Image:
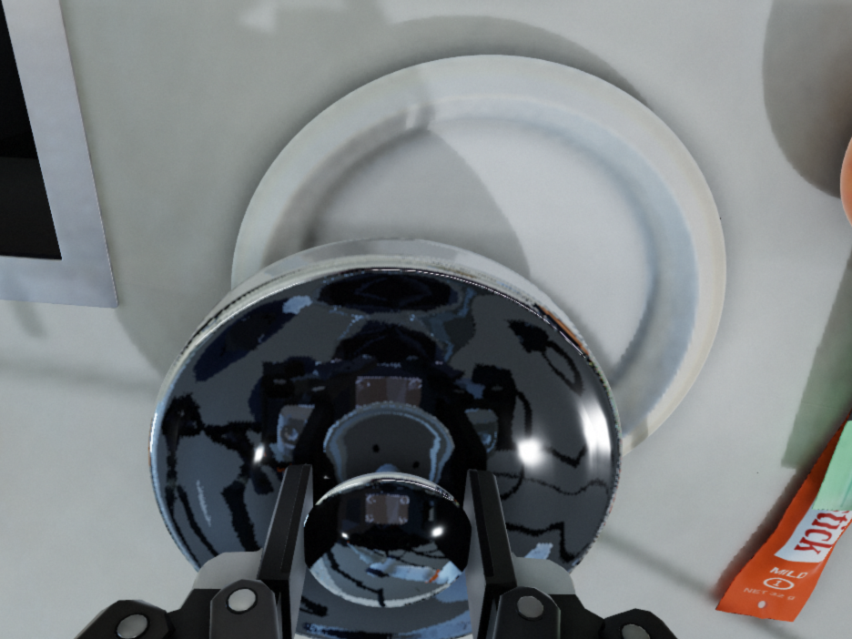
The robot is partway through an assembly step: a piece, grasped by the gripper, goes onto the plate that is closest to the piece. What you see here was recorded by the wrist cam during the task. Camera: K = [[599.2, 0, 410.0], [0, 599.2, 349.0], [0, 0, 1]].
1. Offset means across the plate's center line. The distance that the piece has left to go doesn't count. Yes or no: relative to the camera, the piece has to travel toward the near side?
Yes
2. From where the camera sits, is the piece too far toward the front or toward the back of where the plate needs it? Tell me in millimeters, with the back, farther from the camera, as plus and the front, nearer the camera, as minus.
+29.2 mm
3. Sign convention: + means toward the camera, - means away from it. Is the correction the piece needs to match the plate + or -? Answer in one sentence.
The correction is +.
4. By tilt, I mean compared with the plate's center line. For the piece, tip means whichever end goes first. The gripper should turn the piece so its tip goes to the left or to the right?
So the tip goes to the right.
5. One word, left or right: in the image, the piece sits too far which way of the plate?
left
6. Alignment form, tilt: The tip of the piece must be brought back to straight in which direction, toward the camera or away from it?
The tip must be brought back 4.0° toward the camera.
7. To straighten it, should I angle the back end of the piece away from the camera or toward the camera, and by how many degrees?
Away from the camera, 4.0 degrees
